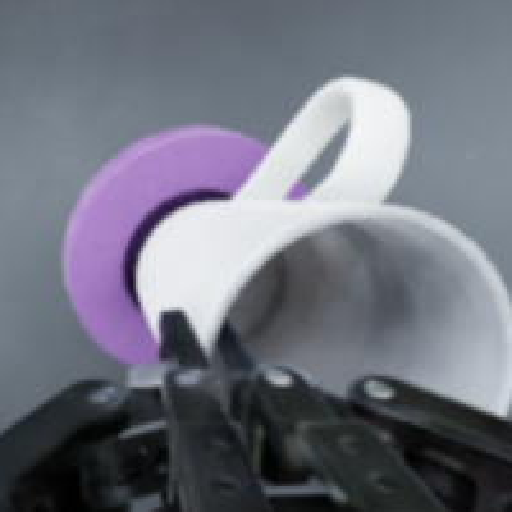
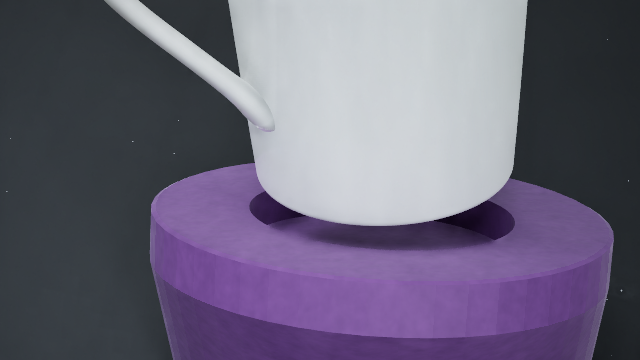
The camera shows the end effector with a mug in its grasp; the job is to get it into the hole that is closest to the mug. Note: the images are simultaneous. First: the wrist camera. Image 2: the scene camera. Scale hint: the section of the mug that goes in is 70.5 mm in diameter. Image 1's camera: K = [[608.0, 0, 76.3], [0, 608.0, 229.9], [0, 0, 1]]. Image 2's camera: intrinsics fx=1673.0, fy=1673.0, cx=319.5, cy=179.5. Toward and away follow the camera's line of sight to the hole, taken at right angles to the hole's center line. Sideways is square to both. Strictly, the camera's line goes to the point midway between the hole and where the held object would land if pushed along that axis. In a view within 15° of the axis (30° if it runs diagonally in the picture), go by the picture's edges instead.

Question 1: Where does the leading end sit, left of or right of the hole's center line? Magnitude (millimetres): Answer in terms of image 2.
0 mm
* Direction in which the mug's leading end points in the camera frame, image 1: [-0.08, -0.12, 0.99]
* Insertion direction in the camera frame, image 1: [-0.18, -0.34, 0.92]
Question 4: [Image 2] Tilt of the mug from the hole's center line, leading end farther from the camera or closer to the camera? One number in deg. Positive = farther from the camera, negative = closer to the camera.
13
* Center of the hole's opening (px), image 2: (381, 212)
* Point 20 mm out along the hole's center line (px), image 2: (386, 139)
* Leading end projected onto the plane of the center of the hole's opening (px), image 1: (200, 265)
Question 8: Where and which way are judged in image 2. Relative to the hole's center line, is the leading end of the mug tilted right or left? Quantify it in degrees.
Right, 5°
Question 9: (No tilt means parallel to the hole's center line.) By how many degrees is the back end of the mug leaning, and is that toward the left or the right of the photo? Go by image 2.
5°, toward the left.
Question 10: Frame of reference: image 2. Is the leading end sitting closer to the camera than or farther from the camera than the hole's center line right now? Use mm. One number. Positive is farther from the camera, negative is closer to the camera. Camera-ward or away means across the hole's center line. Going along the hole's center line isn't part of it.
3
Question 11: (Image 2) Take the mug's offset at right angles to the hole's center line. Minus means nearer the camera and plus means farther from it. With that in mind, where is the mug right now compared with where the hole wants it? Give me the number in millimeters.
+3 mm
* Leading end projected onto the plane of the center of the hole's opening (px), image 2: (381, 208)
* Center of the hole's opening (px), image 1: (196, 261)
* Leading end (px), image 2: (384, 165)
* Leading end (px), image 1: (210, 276)
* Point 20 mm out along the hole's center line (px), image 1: (212, 279)
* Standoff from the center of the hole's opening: 12 mm
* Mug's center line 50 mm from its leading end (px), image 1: (250, 301)
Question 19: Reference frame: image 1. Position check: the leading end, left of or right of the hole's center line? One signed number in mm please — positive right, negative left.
0
